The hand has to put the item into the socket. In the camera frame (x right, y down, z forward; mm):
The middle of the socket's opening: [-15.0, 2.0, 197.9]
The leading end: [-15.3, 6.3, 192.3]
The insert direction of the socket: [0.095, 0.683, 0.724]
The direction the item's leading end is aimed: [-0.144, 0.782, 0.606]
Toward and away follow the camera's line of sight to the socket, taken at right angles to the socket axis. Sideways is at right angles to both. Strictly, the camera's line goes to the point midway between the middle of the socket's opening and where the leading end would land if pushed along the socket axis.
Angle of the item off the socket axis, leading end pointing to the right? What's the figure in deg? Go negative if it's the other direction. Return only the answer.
-15
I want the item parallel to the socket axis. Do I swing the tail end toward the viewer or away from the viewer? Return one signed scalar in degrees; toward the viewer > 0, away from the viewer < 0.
6
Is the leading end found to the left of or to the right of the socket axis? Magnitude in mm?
Left, 1.6 mm
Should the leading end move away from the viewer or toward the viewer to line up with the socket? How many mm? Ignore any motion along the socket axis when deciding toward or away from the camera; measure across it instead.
Away, 6.8 mm
